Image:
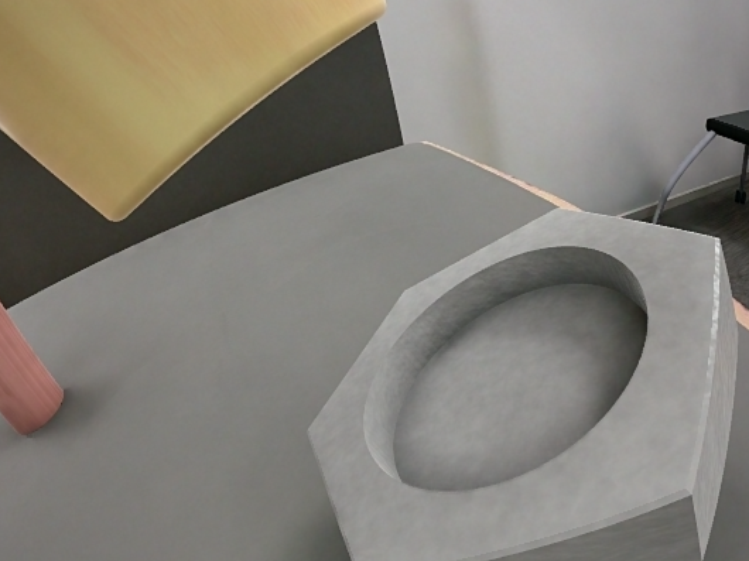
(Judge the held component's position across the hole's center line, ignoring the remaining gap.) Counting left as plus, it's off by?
8.2 mm
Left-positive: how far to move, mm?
-8.2 mm
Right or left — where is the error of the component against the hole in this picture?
Left
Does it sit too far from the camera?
Yes.
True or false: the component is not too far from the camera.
False
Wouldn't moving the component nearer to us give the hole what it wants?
Yes
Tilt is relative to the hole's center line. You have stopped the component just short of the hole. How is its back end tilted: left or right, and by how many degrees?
Right, 2.0°
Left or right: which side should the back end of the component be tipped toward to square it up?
Left
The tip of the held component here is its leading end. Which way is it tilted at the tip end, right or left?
left
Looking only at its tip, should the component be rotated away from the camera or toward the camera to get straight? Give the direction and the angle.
Toward the camera, 5.4°
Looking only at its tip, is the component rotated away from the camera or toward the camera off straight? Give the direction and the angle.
Away from the camera, 5.4°
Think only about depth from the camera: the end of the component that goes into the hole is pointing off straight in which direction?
Away from the camera
